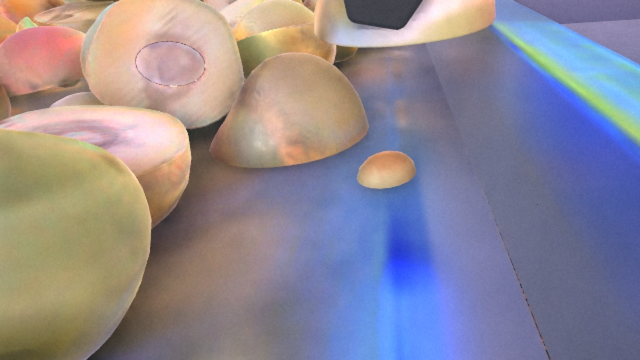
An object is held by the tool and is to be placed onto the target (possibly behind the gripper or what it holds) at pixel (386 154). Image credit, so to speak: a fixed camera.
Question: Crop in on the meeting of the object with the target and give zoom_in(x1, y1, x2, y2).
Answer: zoom_in(220, 0, 530, 310)
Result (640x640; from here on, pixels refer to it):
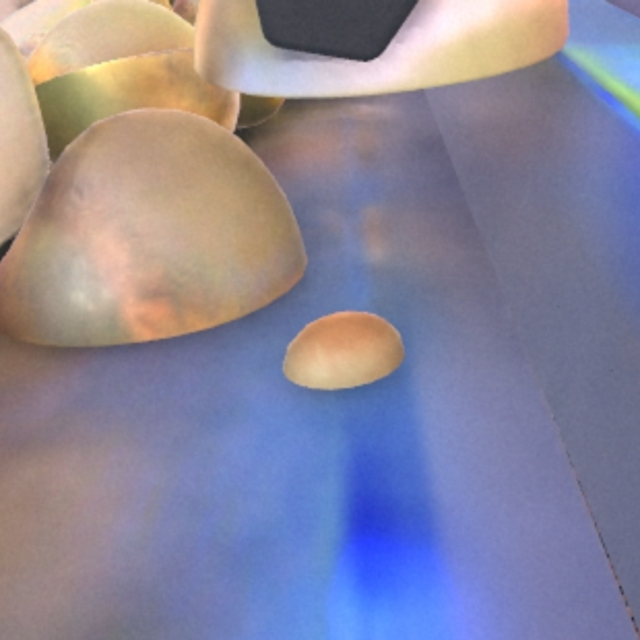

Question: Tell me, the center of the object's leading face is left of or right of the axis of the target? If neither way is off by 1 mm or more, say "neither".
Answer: Right

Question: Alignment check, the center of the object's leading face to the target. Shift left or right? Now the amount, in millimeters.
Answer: 3.5 mm left

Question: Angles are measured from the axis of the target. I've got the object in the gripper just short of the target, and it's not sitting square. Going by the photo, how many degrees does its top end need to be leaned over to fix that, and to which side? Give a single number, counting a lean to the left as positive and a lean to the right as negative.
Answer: -1.5°

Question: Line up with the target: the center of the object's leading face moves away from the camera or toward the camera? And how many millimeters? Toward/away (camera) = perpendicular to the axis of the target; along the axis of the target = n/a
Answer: 5.7 mm toward

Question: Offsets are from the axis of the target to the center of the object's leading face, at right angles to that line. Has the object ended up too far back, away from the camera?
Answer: Yes

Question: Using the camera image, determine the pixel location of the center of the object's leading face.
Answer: (369, 49)

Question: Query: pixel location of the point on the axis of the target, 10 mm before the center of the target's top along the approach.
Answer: (344, 269)

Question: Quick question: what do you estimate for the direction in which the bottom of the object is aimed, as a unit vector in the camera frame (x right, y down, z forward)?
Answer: [0.12, 0.83, 0.54]

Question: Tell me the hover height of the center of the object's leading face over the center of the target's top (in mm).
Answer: 44.9

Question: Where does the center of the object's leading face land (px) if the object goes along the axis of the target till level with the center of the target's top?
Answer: (364, 304)
